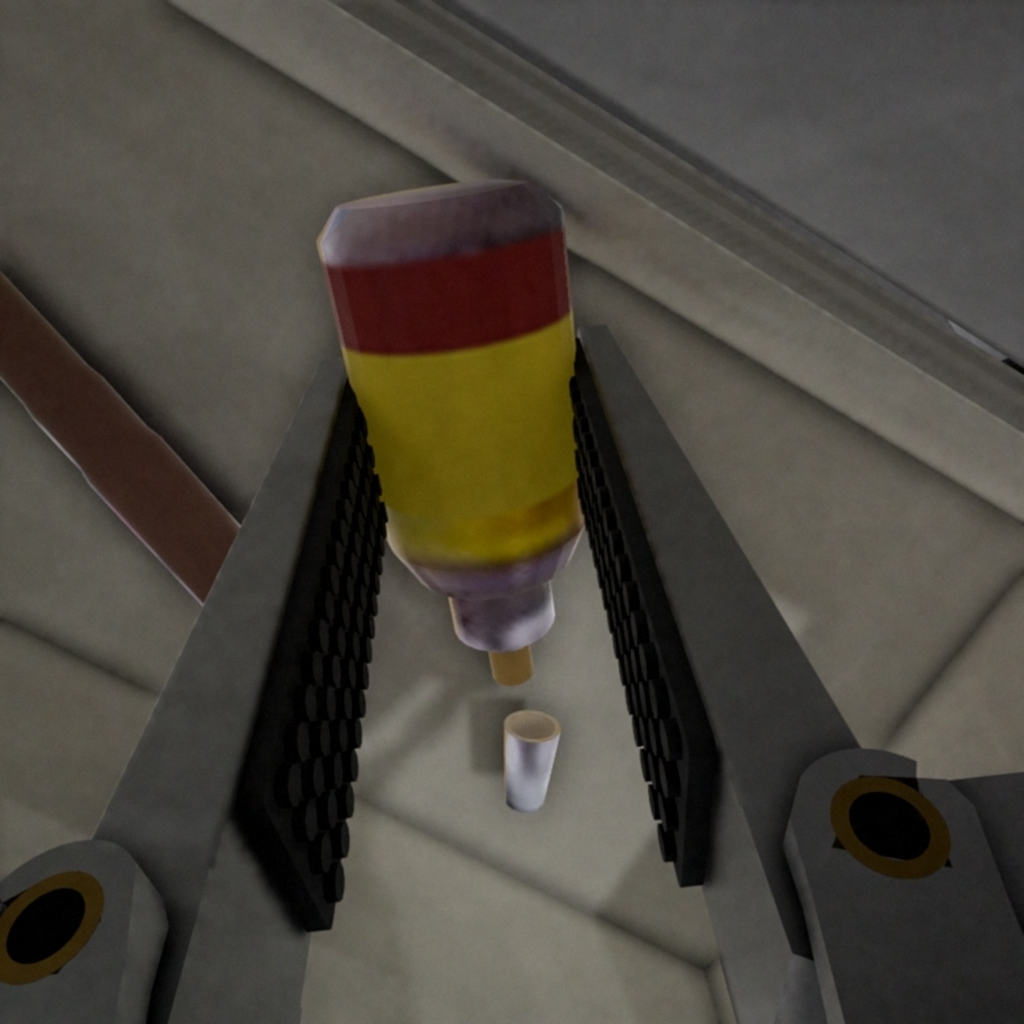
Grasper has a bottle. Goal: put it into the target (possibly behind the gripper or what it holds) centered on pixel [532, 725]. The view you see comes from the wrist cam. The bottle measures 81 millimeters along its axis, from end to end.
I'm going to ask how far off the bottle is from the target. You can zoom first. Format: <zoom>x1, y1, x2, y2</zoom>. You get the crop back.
<zoom>350, 460, 660, 770</zoom>
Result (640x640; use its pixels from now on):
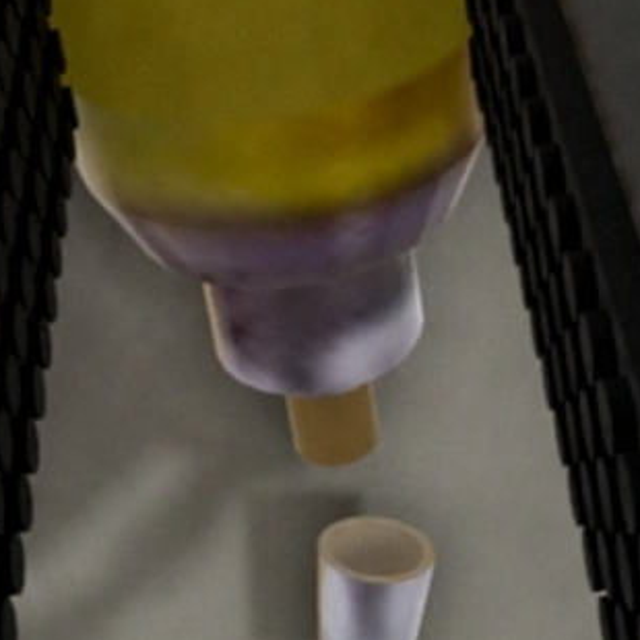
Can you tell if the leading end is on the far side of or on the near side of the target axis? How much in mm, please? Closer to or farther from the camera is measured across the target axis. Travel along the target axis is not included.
2.4 mm to the near side
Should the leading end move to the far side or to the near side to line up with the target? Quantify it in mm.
2.4 mm to the far side
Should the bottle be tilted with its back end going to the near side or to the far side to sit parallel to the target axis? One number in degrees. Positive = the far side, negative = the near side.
12
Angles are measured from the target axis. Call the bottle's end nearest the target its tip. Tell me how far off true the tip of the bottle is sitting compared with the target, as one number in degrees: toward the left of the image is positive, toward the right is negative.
-12°
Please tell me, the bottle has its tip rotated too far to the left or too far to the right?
Too far to the right.
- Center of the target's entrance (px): [376, 549]
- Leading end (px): [337, 438]
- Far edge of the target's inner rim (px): [378, 523]
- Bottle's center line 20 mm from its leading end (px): [306, 246]
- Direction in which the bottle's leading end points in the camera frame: [0.13, 0.88, 0.46]
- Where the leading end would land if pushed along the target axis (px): [324, 557]
